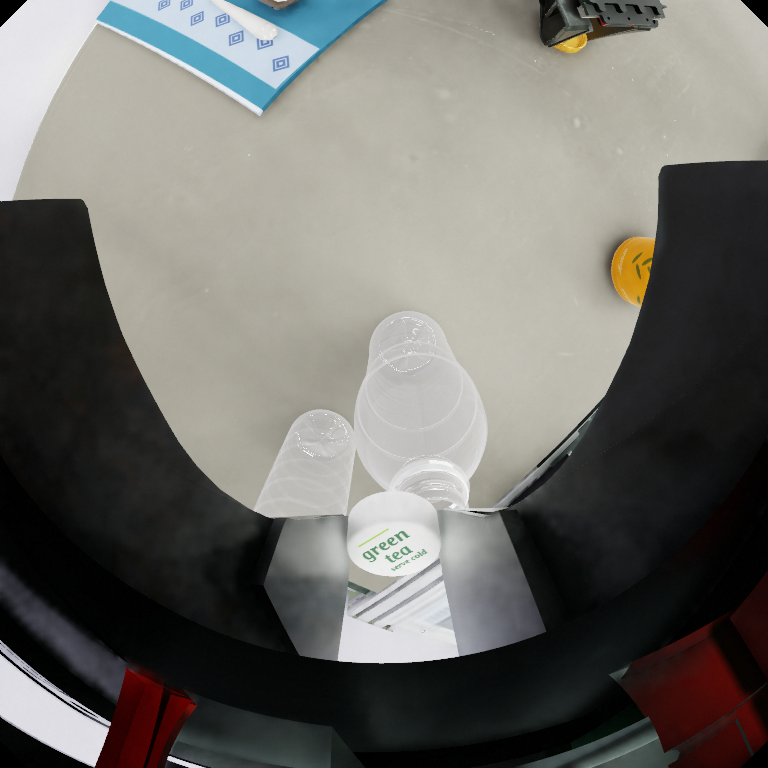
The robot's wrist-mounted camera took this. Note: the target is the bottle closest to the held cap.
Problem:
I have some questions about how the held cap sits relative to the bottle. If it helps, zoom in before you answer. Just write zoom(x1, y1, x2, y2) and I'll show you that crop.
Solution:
zoom(270, 370, 550, 650)
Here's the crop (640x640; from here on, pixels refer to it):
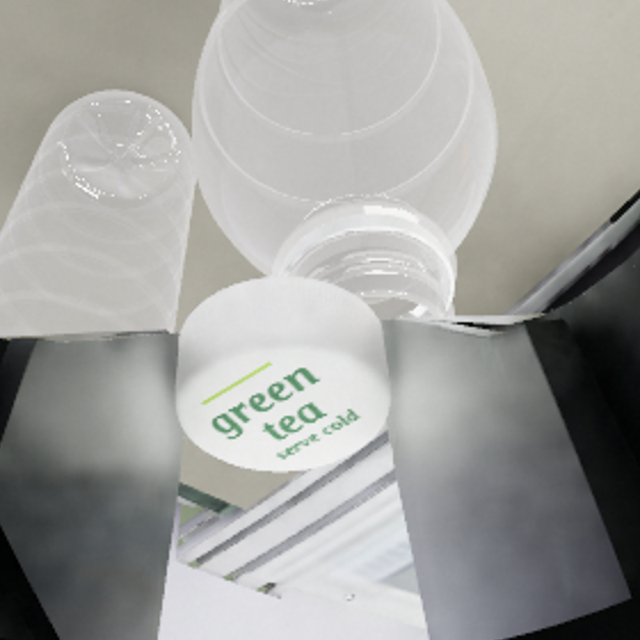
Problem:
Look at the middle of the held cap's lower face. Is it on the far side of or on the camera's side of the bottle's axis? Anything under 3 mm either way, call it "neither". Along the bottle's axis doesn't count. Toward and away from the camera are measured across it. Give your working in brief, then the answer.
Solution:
Leading end at (281, 350), bottle at (373, 348)
Gap along the axis ≈ 5.1 mm
Pushed straight on, it lands at (281, 327)
Its miss has a component of 27.8 px towards the camera
Scale that way ≈ 4.5 px/mm
Offset = 27.8 / 4.5 = 6.2 mm
Final answer: Camera's side
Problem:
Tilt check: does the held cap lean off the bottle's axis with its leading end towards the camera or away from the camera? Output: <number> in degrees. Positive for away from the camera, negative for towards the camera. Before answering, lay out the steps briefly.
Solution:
If it were straight, the held cap would be seen about 46° from end-on
It's seen about 47° from end-on
Its tail end leans 47 - 46 = 1° away from the camera, so its leading end points towards the camera
Final answer: -1
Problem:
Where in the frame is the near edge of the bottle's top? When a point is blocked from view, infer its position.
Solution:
(372, 289)
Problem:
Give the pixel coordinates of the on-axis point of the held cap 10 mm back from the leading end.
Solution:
(283, 402)
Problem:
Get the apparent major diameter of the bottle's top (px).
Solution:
158
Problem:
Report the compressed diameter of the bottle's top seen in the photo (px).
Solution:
107
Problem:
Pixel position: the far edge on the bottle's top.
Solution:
(374, 399)
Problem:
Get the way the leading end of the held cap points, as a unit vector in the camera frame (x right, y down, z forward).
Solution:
[-0.01, -0.42, 0.91]
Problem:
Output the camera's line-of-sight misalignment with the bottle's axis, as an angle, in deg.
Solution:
46
